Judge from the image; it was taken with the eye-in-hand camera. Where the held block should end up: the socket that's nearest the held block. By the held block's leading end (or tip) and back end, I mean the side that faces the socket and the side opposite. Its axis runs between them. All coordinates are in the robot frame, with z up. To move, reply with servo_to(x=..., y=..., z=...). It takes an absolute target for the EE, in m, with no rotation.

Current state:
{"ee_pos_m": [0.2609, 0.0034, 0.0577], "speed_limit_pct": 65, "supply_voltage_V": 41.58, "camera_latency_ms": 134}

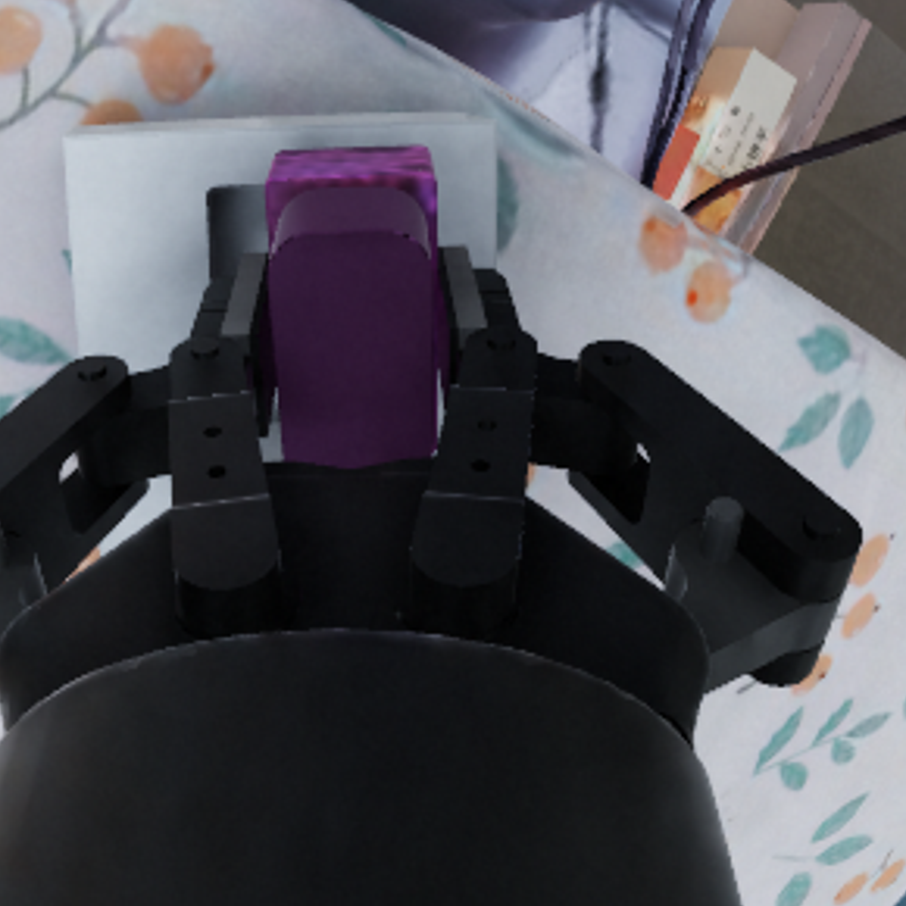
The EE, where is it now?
[0.2609, 0.0034, 0.0577]
